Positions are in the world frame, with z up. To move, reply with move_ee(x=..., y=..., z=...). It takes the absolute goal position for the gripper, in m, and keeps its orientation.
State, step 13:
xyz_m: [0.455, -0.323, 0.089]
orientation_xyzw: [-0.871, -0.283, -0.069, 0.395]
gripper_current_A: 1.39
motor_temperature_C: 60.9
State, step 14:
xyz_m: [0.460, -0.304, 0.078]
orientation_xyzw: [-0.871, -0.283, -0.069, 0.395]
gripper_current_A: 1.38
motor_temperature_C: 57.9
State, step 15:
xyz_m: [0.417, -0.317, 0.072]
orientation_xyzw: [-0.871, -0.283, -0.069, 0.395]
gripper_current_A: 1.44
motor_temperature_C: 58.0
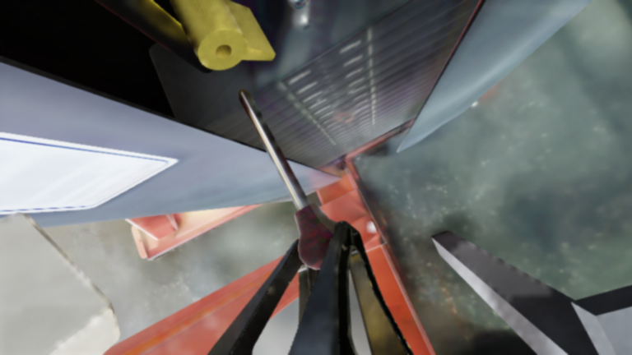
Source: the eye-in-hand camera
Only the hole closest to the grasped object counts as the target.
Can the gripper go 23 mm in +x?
move_ee(x=0.440, y=-0.317, z=0.072)

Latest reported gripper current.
1.44 A
